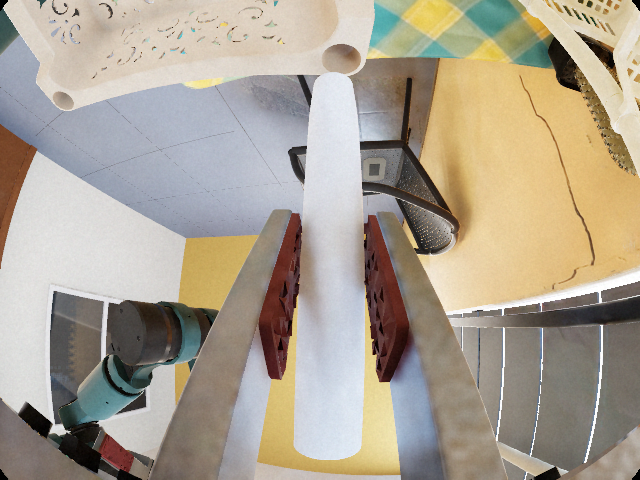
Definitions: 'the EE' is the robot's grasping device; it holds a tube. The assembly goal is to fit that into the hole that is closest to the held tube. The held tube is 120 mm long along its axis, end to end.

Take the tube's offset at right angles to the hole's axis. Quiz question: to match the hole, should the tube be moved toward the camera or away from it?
Toward it
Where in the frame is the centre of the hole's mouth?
(341, 59)
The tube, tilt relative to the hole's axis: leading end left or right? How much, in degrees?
0 deg
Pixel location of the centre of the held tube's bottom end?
(333, 86)
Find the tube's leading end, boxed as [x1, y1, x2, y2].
[313, 71, 352, 99]
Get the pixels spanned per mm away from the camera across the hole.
1.9
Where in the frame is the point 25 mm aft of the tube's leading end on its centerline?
(333, 133)
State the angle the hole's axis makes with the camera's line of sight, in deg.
35
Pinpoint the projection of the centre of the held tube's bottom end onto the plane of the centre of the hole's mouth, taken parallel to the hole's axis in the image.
(333, 66)
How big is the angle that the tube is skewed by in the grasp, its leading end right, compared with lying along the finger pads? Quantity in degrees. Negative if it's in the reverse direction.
0
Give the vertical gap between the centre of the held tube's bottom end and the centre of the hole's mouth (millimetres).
13.6
